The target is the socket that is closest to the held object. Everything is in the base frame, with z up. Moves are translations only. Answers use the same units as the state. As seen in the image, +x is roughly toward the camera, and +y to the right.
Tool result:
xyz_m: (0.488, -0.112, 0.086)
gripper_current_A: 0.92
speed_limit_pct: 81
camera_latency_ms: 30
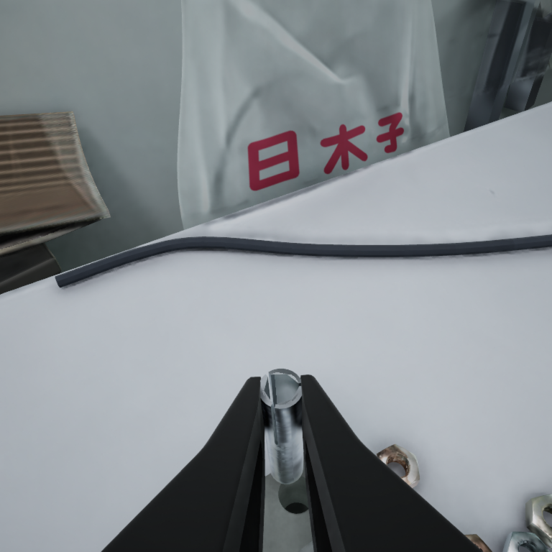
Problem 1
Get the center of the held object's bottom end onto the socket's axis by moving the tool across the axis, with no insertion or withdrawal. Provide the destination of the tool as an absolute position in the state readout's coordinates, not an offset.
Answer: (0.491, -0.109, 0.086)

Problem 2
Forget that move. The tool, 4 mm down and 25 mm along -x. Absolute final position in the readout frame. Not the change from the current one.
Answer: (0.463, -0.112, 0.082)
